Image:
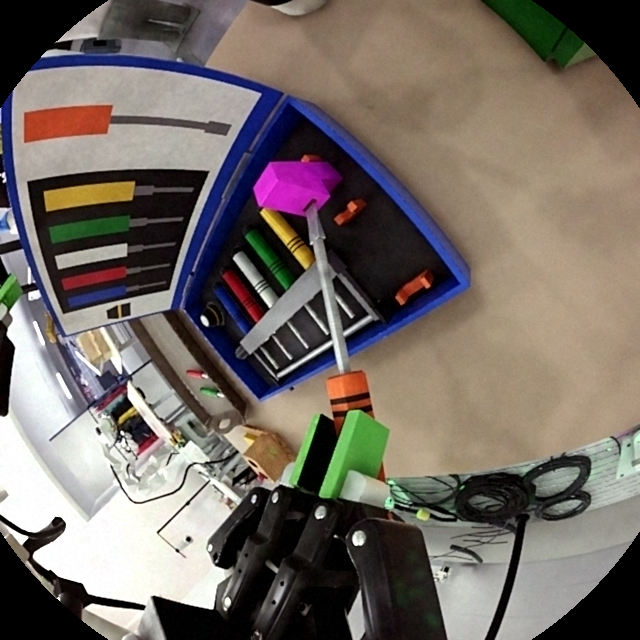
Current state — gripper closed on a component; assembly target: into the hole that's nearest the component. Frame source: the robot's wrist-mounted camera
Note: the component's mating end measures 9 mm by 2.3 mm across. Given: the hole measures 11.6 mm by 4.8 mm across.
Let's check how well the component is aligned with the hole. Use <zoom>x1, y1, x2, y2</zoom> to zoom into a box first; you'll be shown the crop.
<zoom>270, 160, 370, 260</zoom>
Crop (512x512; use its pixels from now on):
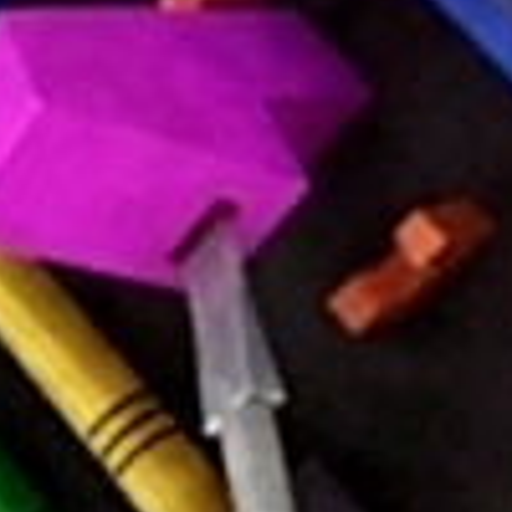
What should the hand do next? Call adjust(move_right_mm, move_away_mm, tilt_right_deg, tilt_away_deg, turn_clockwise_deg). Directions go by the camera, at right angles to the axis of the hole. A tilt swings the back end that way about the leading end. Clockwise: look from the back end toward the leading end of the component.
adjust(0.4, 0.1, 10, 1, 5)
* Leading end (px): (206, 243)
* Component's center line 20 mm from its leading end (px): (235, 374)
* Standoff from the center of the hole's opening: 2 mm
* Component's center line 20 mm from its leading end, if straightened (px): (263, 365)
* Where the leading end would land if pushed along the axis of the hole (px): (202, 234)
